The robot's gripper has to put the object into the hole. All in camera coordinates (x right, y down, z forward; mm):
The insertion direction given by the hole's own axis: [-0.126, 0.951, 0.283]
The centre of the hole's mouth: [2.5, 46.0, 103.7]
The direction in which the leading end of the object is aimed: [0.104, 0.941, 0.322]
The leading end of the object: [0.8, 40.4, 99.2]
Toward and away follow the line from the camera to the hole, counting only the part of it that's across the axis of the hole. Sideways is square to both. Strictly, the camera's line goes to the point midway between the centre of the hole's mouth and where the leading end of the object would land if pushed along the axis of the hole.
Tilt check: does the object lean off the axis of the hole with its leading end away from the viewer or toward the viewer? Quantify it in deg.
4 degrees away
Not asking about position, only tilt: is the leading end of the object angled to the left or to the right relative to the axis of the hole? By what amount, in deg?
13 degrees right
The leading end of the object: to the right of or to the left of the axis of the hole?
Left
